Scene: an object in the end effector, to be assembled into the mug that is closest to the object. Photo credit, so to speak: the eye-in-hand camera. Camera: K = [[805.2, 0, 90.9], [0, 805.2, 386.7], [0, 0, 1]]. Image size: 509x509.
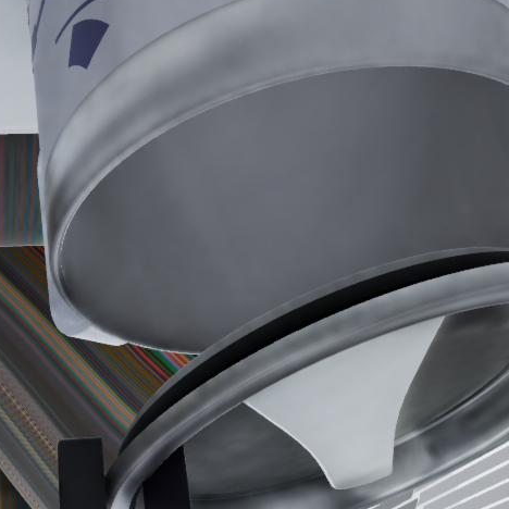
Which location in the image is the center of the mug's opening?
(298, 248)
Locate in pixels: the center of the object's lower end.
(332, 394)
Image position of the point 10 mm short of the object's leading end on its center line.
(356, 443)
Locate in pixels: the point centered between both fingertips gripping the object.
(118, 463)
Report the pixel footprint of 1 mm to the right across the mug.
5.8
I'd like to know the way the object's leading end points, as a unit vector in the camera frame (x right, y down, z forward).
[-0.28, -0.84, 0.46]
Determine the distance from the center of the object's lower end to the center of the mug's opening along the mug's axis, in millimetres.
24.7 mm
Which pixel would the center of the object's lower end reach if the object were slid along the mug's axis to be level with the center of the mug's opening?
(305, 274)
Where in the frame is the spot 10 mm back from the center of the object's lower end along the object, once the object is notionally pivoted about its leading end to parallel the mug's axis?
(343, 447)
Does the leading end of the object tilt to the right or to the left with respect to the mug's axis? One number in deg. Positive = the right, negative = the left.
-12
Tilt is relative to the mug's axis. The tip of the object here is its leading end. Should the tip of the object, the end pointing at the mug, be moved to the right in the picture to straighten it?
Yes
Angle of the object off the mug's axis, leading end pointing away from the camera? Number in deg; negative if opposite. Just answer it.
+2
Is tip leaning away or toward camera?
away
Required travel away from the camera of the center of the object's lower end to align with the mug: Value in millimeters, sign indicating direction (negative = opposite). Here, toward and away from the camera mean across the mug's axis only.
-10.2
